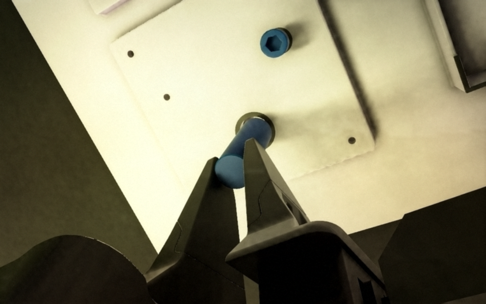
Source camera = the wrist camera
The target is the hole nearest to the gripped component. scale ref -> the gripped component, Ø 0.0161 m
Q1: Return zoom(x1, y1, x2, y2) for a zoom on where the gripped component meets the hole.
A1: zoom(200, 90, 310, 200)
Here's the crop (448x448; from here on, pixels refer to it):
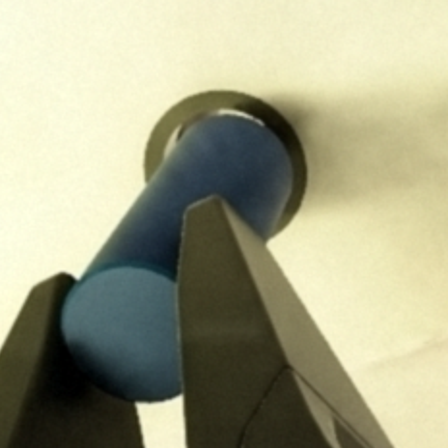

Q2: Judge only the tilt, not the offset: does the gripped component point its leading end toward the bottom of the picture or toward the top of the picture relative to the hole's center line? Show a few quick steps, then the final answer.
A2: Leading end at [232, 172]
30 mm back along its center line: [178, 262]
If it were straight, that would be at [182, 246]
The difference has a component of 16.6 px toward the bottom of the picture
At about 8.39 px/mm, that's 16.6 / 8.39 = 2.0 mm
Its back end leans asin(2.0 / 30) = 4° that way, so its leading end points toward the top of the picture
Final answer: up

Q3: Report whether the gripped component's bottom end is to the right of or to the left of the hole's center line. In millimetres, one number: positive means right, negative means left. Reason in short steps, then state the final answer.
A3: Leading end at [232, 172], hole at [224, 171]
Gap along the axis ≈ 6.2 mm
Pushed straight in, it lands at [240, 159]
Its miss has a component of 16.0 px right
Scale that way ≈ 7.37 px/mm
Offset = 16.0 / 7.37 = 2.2 mm
Final answer: 2.2

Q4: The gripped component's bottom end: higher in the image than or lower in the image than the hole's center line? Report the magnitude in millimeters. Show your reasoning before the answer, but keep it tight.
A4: Leading end at [232, 172], hole at [224, 171]
Gap along the axis ≈ 6.2 mm
Pushed straight in, it lands at [240, 159]
Its miss has a component of 13.1 px toward the top of the picture
Scale that way ≈ 7.2 px/mm
Offset = 13.1 / 7.2 = 1.8 mm
Final answer: higher, 1.8 mm

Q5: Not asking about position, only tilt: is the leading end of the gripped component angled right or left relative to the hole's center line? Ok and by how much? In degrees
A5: right, 1°

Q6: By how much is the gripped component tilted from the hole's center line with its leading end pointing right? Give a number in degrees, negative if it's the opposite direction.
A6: 1

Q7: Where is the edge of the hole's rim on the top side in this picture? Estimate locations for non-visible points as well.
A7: [225, 108]

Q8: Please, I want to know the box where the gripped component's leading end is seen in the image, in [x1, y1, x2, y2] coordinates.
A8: [172, 113, 293, 229]

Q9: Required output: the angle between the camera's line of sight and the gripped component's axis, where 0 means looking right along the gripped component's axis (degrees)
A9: 23°

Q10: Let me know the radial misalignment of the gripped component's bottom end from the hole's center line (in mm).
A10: 2.8 mm
